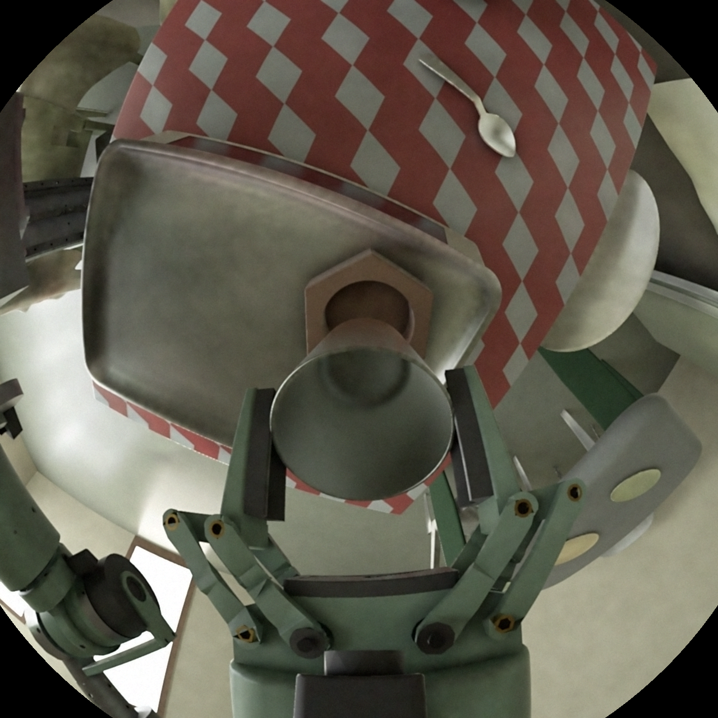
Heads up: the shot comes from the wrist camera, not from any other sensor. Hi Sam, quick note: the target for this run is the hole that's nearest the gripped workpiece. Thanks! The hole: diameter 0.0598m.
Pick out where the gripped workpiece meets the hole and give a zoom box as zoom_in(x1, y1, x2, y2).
zoom_in(220, 220, 510, 510)
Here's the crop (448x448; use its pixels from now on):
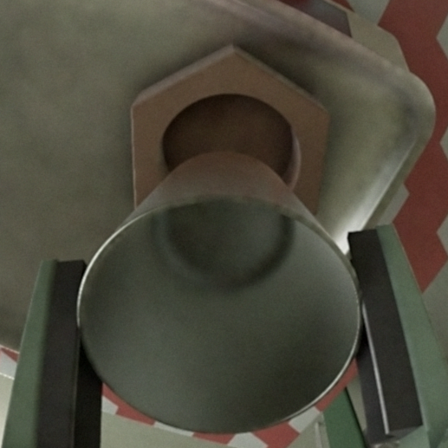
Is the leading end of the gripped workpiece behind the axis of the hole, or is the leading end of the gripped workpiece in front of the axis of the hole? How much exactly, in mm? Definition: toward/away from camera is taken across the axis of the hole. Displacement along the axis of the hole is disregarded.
13.0 mm behind
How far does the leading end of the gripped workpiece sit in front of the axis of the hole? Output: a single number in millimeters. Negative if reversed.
-13.0
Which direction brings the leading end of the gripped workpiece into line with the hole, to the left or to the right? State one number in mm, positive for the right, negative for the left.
3.5
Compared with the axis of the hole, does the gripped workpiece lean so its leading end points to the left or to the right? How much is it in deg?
1° right
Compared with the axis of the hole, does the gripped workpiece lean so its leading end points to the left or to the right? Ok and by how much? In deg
1° right
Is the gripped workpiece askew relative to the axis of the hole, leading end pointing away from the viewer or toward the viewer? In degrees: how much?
9° away
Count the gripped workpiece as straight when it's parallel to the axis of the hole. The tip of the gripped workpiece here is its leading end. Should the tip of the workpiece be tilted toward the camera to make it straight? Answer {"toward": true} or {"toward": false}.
{"toward": true}
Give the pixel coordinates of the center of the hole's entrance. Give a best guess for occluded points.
(229, 163)
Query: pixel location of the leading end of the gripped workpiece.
(223, 221)
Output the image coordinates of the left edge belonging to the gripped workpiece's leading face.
(152, 224)
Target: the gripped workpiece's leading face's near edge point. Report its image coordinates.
(219, 151)
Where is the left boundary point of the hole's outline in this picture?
(157, 167)
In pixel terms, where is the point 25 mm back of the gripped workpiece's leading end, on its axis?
(222, 248)
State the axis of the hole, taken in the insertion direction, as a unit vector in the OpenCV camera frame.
[0.00, -0.47, 0.88]
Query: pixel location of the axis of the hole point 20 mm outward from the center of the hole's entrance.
(230, 183)
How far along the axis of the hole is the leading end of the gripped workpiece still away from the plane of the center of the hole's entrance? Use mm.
25.4 mm
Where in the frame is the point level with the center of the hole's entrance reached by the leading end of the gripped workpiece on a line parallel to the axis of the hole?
(222, 192)
